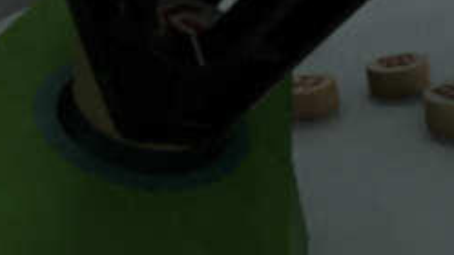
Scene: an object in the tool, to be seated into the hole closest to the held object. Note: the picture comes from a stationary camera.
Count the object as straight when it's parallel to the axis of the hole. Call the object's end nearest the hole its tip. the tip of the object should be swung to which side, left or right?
left
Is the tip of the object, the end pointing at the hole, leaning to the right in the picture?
Yes
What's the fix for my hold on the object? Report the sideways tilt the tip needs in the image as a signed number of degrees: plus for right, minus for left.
-4°
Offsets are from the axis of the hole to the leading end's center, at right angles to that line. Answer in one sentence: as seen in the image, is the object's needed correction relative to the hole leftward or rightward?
Its needed correction is leftward.
